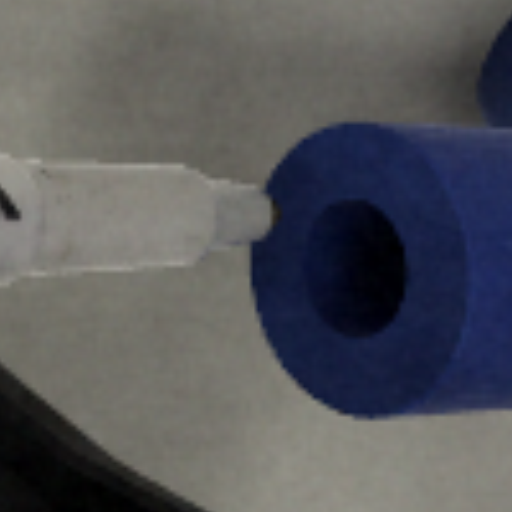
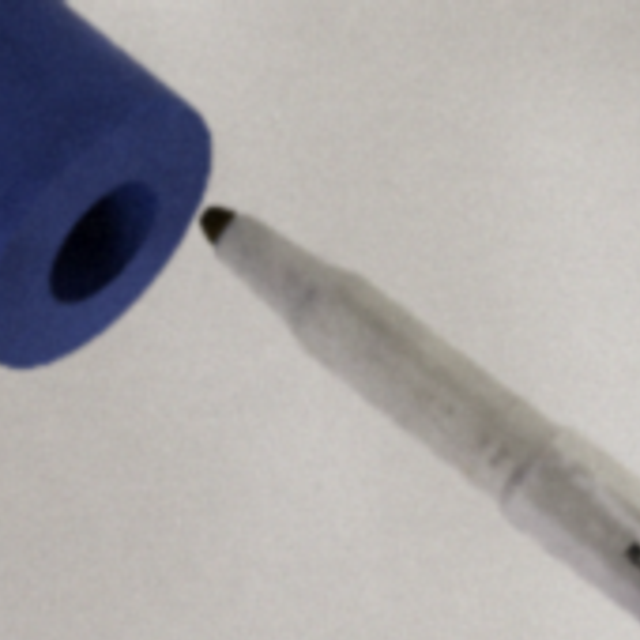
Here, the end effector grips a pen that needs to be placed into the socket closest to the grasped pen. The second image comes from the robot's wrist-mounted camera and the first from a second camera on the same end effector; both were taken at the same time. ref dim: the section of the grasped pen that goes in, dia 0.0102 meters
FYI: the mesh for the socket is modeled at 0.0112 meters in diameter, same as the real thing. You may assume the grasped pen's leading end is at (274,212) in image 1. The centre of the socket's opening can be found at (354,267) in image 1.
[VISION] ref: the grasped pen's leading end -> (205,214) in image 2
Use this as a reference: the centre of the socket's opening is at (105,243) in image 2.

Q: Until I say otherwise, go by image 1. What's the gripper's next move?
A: Move the pen 5 mm down in the image and 6 mm closer to the camera. Then slide it straight in.
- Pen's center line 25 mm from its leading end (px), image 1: (60,217)
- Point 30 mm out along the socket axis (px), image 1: (97,270)
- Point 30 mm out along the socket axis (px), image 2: (442,499)
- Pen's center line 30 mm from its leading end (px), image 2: (519,457)
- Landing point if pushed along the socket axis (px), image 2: (177,192)
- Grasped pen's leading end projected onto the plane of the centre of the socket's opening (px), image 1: (293,213)
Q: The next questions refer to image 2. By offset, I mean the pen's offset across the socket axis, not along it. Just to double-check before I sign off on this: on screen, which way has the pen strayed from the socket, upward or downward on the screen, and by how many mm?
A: Upward, 6 mm
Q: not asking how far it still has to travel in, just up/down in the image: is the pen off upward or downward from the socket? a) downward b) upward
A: b
